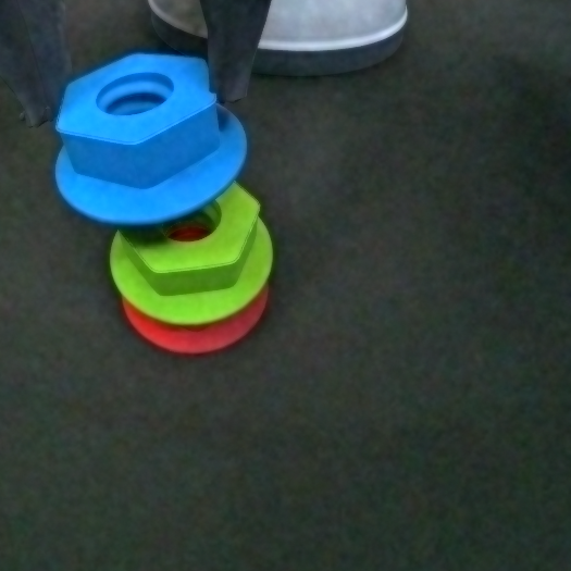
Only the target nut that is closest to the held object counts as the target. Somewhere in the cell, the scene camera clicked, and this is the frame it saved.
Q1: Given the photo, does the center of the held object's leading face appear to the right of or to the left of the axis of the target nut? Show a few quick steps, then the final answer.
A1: Bottom at (149,154), target nut at (187,213)
Gap along the axis ≈ 11.6 mm
Pushed straight on, it lands at (156,198)
Its miss has a component of 28.5 px to the left
Scale that way ≈ 5.22 px/mm
Offset = 28.5 / 5.22 = 5.5 mm
Answer: left

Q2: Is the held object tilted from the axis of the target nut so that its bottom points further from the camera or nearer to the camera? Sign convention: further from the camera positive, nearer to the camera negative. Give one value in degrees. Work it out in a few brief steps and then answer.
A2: If it were straight, the held object would be seen about 48° from end-on
It's seen about 52° from end-on
Its back end leans 52 - 48 = 4° further from the camera, so its bottom points nearer to the camera
Answer: -4

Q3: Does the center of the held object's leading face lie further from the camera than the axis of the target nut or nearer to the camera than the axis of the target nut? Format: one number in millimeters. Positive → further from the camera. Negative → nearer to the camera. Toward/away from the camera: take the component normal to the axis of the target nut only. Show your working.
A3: Bottom at (149,154), target nut at (187,213)
Gap along the axis ≈ 11.6 mm
Pushed straight on, it lands at (156,198)
Its miss has a component of 19.1 px further from the camera
Scale that way ≈ 3.92 px/mm
Offset = 19.1 / 3.92 = 4.9 mm
Answer: 4.9

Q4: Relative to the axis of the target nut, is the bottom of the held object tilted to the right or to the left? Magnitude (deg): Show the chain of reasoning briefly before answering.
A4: Bottom at (149,154)
10 mm back along its center line: (138,107)
If it were straight, that would be at (142,108)
The difference has a component of 4.2 px to the left
At about 6.14 px/mm, that's 4.2 / 6.14 = 0.7 mm
Its back end leans asin(0.7 / 10) = 4° that way, so its bottom points to the right
Answer: 4° right

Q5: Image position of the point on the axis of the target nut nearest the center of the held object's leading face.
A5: (183,169)
